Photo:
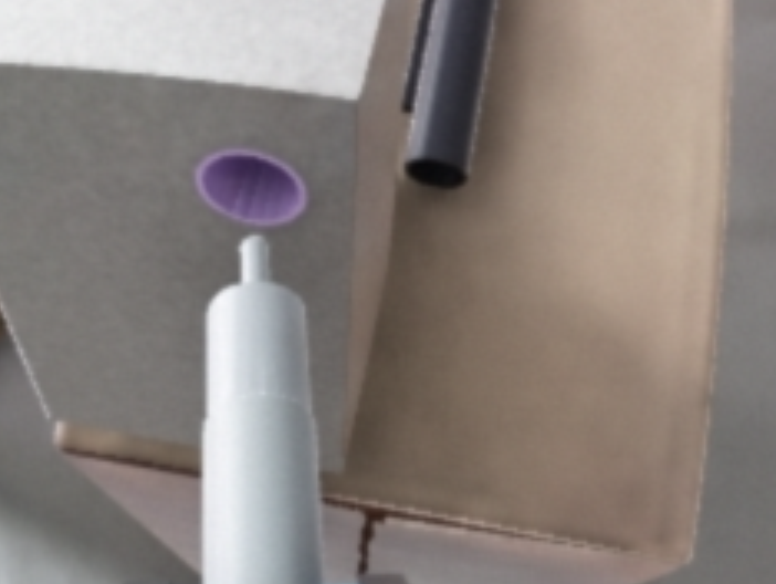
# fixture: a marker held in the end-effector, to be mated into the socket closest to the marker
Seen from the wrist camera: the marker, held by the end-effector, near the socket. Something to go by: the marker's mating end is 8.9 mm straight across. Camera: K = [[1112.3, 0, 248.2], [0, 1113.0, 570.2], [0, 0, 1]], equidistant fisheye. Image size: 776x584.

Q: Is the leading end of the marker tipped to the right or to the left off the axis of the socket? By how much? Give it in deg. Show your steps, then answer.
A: Leading end at (254, 239)
30 mm back along its center line: (262, 506)
If it were straight, that would be at (174, 513)
The difference has a component of 80.4 px to the right
At about 11.88 px/mm, that's 80.4 / 11.88 = 6.8 mm
Its tail end leans asin(6.8 / 30) = 13° that way, so its leading end points to the left
Final answer: Left, 13 degrees

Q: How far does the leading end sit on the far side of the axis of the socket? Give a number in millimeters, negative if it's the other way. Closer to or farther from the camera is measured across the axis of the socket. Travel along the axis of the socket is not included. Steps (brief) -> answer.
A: Leading end at (254, 239), socket at (250, 188)
Gap along the axis ≈ 9.5 mm
Pushed straight in, it lands at (276, 168)
Its miss has a component of 26.8 px nearer to the camera
Scale that way ≈ 6.02 px/mm
Offset = 26.8 / 6.02 = 4.5 mm
Final answer: -4.5

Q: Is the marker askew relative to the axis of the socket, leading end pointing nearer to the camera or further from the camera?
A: Further
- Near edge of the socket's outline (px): (260, 157)
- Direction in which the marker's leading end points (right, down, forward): [-0.02, -0.90, 0.44]
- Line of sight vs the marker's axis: 47 degrees
